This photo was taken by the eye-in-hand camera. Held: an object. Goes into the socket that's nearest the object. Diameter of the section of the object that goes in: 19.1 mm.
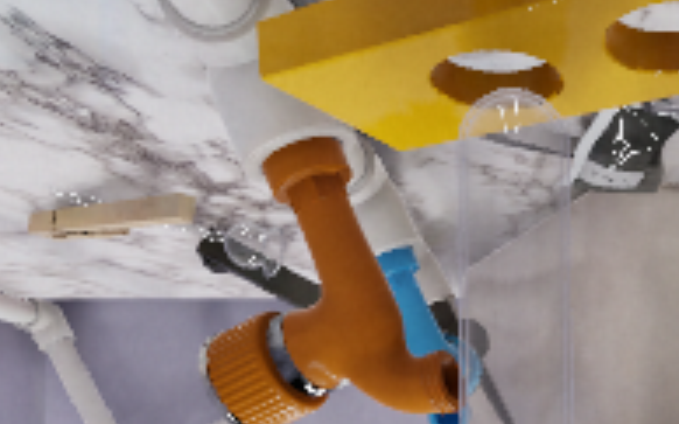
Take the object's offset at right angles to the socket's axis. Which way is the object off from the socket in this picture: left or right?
right
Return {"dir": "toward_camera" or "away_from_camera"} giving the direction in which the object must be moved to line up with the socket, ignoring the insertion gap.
{"dir": "toward_camera"}
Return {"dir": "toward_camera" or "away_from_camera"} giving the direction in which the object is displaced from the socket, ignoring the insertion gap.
{"dir": "away_from_camera"}
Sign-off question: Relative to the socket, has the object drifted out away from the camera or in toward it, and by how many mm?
Out away from the camera, 3.3 mm
